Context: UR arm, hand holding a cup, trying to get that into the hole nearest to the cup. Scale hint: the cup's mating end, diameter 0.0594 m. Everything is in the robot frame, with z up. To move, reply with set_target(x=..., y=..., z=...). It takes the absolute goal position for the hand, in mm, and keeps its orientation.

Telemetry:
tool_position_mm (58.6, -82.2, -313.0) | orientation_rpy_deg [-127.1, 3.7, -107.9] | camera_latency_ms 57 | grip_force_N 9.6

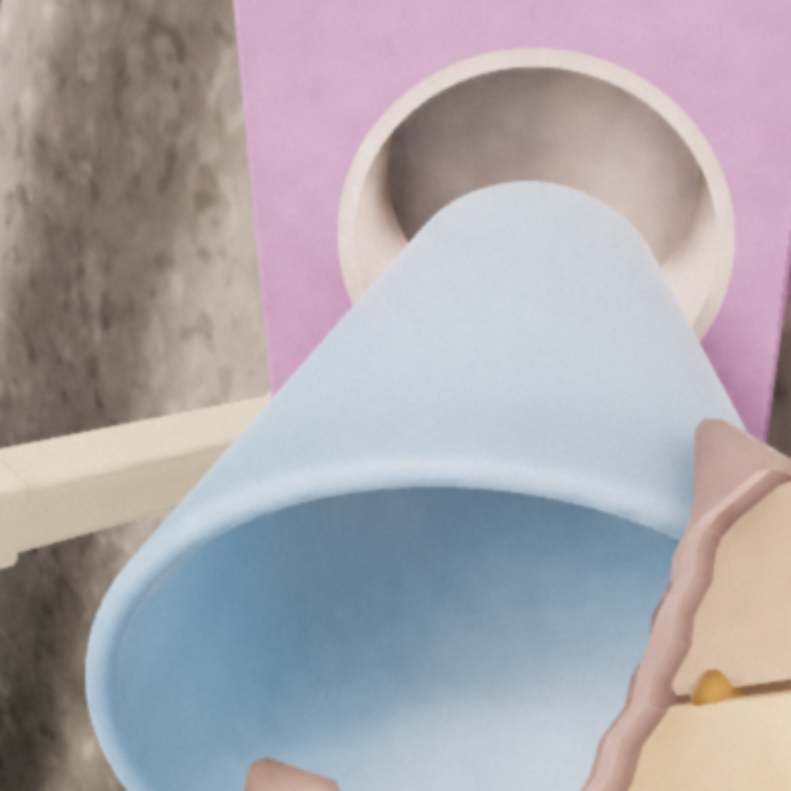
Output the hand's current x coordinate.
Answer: 58.6 mm
